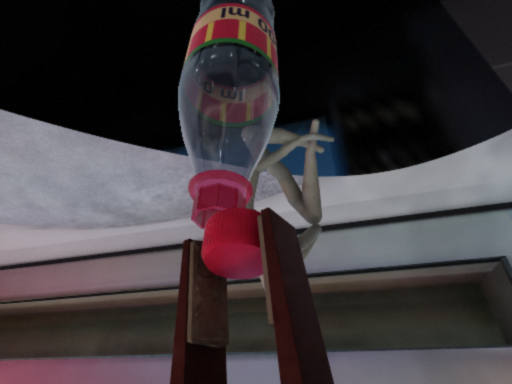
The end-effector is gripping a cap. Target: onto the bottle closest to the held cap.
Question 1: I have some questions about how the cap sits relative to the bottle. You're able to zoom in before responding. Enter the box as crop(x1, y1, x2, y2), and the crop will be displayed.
crop(140, 110, 340, 310)
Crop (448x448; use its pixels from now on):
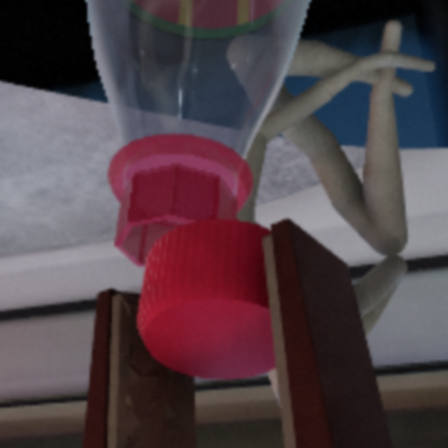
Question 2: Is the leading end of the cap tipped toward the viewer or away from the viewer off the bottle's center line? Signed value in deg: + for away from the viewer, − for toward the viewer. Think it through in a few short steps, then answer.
If it were straight, the cap would be seen about 63° from end-on
It's seen about 53° from end-on
Its rear end leans 63 - 53 = 10° toward the viewer, so its leading end points away from the viewer
Answer: +10
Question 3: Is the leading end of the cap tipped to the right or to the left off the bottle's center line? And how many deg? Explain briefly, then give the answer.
Leading end at [224, 270]
10 mm back along its center line: [221, 313]
If it were straight, that would be at [221, 318]
The difference has a component of 0.7 px to the left
At about 5.38 px/mm, that's 0.7 / 5.38 = 0.1 mm
Its rear end leans asin(0.1 / 10) = 1° that way, so its leading end points to the right
Answer: Right, 1 degree
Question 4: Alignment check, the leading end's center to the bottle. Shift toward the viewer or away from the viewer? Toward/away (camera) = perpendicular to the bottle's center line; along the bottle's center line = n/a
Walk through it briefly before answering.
Leading end at [224, 270], bottle at [175, 246]
Gap along the axis ≈ 7.6 mm
Pushed straight on, it lands at [225, 236]
Its miss has a component of 13.5 px toward the viewer
Scale that way ≈ 2.42 px/mm
Offset = 13.5 / 2.42 = 5.6 mm
Answer: Away
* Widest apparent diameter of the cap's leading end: 156 px
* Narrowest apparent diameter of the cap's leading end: 95 px
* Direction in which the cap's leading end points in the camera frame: [0.00, -0.71, 0.70]
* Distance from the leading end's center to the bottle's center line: 11.6 mm
